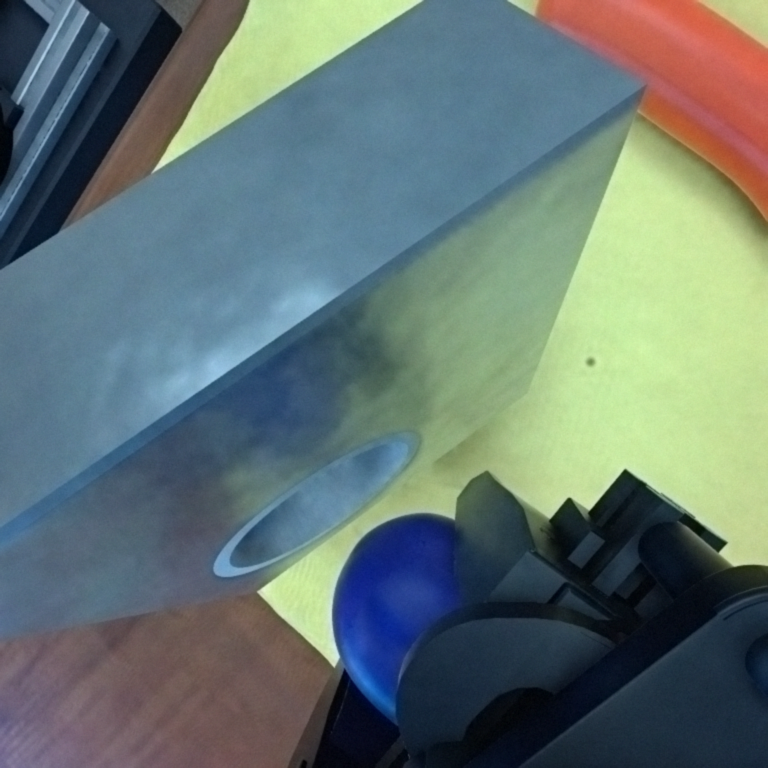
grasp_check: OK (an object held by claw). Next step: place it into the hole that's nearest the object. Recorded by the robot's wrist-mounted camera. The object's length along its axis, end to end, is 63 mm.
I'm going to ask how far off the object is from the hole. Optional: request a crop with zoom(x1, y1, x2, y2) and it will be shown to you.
zoom(120, 310, 540, 730)
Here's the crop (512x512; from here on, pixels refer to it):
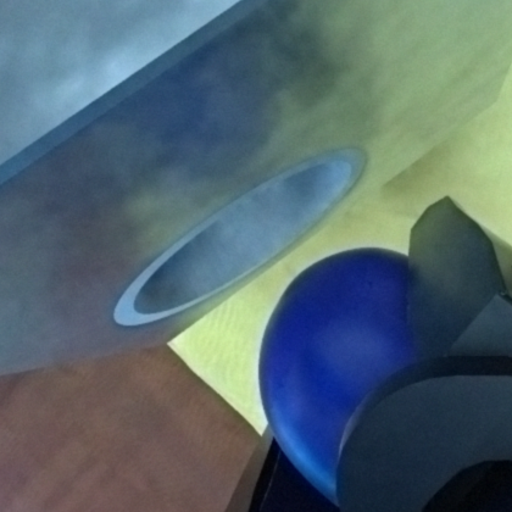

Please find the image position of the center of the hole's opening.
x=251, y=239

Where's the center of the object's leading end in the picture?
x=284, y=295

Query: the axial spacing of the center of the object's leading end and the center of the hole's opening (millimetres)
9

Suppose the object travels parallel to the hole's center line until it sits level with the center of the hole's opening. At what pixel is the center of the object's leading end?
x=256, y=248

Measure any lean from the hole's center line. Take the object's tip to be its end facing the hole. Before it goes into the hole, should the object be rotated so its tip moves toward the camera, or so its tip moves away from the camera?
It should be rotated so its tip moves away from the camera.

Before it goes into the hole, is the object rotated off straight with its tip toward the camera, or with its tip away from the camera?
It's rotated with its tip toward the camera.

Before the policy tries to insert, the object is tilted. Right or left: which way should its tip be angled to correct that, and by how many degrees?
Right, 20 degrees

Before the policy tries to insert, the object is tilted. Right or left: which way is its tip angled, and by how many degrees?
Left, 20 degrees

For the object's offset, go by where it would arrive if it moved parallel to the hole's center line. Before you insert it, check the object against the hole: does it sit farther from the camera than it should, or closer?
Farther

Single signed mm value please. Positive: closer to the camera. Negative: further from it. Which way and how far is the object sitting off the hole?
-8

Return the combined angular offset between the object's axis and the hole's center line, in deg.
28
